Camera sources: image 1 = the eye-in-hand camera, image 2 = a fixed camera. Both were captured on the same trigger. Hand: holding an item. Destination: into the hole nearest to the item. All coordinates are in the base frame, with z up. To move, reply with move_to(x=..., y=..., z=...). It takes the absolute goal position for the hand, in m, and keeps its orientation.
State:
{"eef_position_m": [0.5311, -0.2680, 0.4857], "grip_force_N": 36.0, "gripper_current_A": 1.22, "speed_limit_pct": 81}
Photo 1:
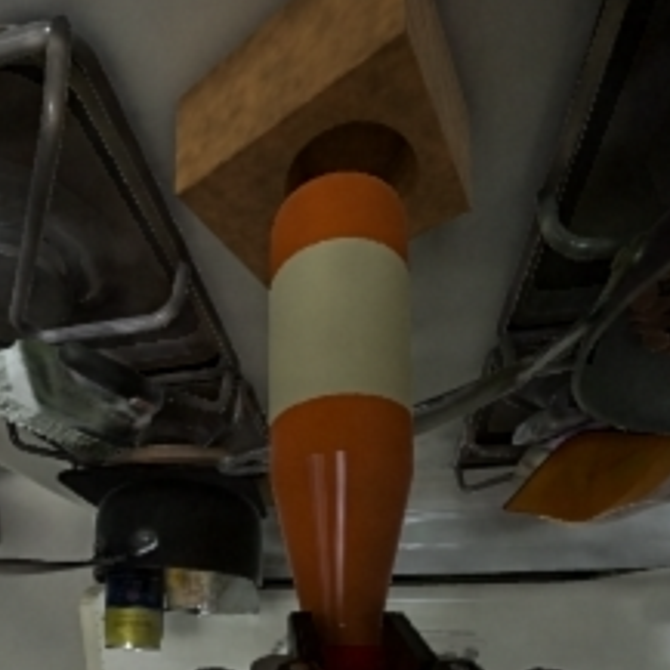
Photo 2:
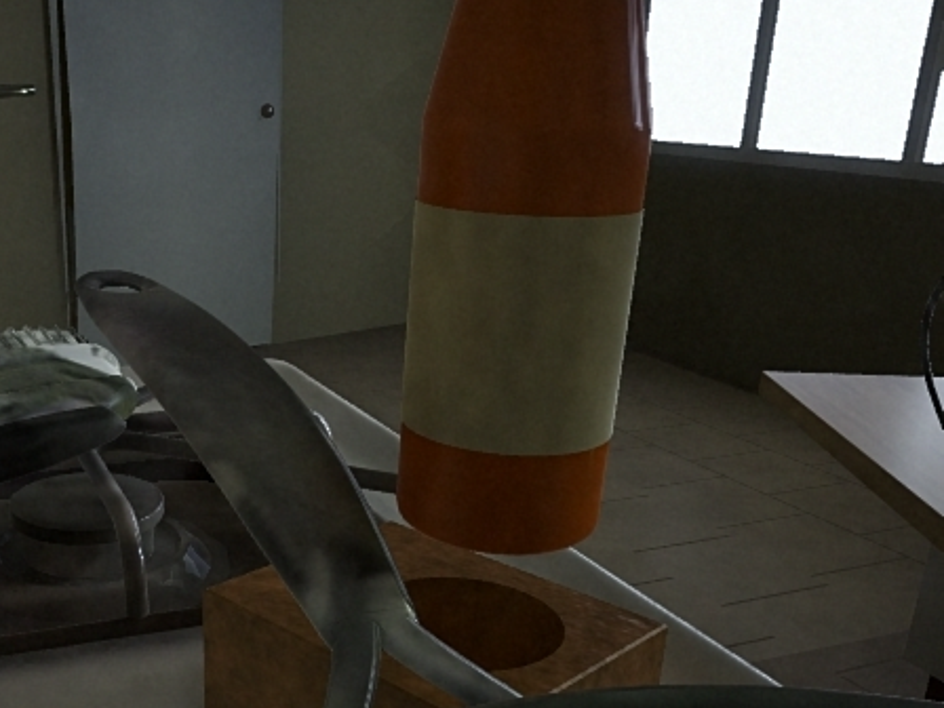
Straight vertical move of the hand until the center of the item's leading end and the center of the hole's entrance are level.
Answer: move_to(x=0.5311, y=-0.2680, z=0.4620)
